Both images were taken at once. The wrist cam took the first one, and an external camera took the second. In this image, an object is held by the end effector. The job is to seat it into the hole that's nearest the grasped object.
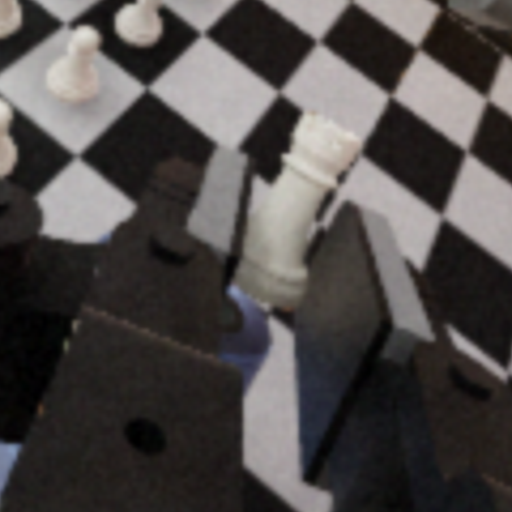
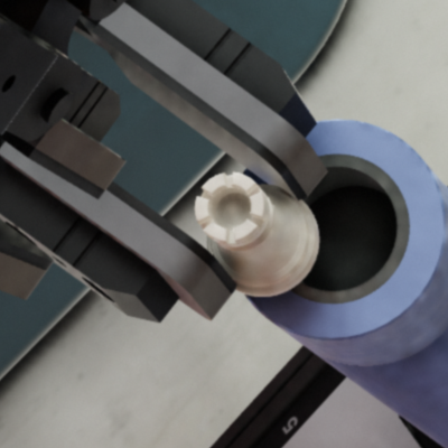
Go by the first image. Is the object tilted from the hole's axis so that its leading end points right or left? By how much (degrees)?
Right, 1.3°
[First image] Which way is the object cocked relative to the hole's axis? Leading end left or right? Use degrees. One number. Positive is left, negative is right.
-1.3
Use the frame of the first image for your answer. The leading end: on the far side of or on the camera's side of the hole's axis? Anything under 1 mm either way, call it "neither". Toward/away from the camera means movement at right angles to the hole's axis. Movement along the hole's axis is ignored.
Camera's side
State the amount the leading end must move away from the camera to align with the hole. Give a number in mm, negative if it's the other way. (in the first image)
4.0
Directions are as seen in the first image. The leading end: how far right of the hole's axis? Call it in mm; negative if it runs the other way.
9.1
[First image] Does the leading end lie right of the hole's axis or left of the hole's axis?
Right
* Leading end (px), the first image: (252, 279)
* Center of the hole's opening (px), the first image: (185, 287)
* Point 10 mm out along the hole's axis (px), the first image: (213, 237)
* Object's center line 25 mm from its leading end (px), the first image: (323, 146)
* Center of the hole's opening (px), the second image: (334, 228)
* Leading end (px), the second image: (265, 242)
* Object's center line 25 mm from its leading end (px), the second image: (234, 211)
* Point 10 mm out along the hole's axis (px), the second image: (323, 217)
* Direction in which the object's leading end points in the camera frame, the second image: [0.16, 0.21, 0.96]
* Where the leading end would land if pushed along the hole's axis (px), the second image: (275, 251)
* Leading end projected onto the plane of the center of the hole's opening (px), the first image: (226, 325)
